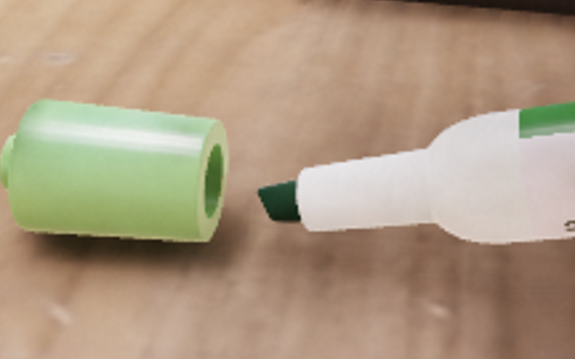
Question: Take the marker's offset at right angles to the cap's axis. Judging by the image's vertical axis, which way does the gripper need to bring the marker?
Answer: Up

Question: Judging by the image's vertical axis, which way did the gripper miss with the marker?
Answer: Down

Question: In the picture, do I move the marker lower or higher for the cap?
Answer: Move it higher in the picture.

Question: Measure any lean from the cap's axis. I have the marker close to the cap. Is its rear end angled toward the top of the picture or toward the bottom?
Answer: Top

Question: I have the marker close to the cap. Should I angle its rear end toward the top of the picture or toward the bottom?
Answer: Bottom

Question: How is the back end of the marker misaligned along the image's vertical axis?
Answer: Tilted up

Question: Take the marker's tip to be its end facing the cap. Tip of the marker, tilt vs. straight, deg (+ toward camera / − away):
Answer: -8°

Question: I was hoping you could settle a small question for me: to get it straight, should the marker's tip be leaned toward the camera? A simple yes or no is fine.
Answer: Yes
